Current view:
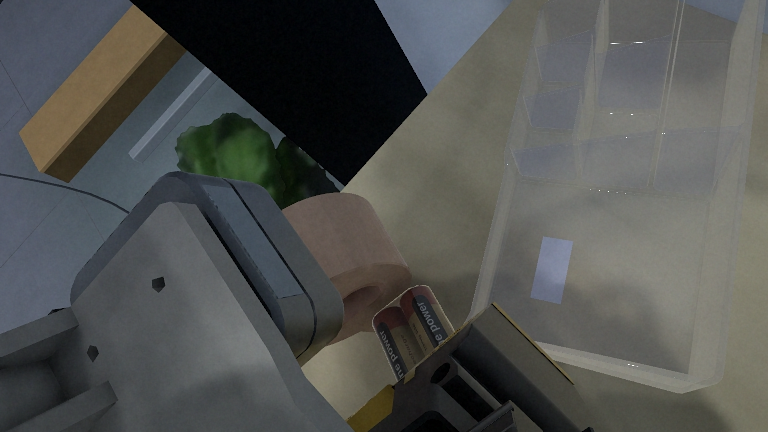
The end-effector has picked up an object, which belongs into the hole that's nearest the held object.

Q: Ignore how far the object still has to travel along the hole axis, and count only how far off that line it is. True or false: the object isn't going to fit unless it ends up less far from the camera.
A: True
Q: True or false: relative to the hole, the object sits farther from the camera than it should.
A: True
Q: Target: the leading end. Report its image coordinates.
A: (400, 303)
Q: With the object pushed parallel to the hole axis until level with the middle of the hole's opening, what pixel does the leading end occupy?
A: (395, 294)
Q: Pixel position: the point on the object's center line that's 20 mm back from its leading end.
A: (420, 344)
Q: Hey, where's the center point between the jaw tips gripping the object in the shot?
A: (431, 366)
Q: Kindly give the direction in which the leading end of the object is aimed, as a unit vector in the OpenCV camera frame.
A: [-0.37, -0.65, 0.66]
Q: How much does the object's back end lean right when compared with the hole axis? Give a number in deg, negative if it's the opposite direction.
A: -2.8
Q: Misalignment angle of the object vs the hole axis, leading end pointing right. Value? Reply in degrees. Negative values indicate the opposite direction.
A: 2.8
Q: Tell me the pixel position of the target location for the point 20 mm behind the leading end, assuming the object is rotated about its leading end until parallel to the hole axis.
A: (424, 346)
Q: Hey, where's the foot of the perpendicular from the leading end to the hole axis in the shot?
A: (349, 320)
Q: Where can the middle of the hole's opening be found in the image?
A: (344, 310)
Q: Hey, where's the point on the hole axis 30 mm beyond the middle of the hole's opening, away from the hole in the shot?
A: (378, 380)
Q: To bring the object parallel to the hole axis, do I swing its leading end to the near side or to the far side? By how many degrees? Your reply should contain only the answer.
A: near side, 11.5 degrees
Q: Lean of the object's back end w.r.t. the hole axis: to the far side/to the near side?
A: near side
